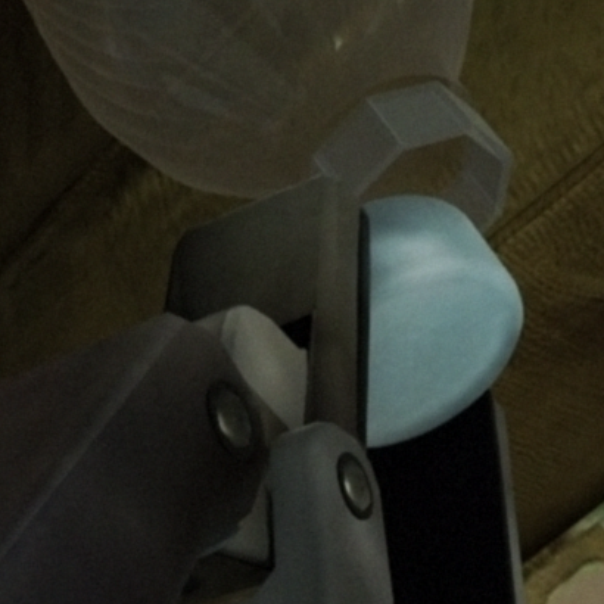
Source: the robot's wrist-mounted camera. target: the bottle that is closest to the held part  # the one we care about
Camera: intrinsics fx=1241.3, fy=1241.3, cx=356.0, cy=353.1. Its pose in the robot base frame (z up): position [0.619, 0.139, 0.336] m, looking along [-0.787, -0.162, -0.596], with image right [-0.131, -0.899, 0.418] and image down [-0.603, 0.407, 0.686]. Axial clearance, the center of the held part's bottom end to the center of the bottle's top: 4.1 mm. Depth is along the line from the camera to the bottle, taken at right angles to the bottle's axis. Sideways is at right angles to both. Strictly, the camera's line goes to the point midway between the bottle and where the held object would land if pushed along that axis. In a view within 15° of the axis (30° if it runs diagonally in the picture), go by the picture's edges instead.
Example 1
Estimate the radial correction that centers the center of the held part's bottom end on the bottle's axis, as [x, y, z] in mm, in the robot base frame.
[4.9, -10.6, 0.0]
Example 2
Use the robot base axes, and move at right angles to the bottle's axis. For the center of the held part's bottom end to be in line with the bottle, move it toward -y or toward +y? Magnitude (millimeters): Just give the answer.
10.6 mm -y
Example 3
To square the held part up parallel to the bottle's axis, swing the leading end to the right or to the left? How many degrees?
1° left
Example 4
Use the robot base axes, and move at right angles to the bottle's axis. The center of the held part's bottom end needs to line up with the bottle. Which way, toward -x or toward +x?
+x
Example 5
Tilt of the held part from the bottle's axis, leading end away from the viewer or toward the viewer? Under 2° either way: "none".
none
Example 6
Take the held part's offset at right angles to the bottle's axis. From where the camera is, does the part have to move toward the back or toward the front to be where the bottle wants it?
front
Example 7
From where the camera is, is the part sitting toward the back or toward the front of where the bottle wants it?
back
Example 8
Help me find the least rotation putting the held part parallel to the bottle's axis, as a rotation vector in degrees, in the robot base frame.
[1, 0, 0]
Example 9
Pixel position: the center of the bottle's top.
(426, 209)
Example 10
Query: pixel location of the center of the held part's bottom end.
(367, 292)
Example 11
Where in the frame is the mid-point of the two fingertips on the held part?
(348, 320)
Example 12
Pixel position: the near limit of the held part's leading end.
(316, 224)
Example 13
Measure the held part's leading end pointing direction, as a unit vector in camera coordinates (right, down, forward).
[-0.41, -0.69, 0.60]
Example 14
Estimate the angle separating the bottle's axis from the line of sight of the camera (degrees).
50
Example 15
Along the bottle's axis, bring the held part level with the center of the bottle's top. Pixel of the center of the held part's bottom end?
(353, 270)
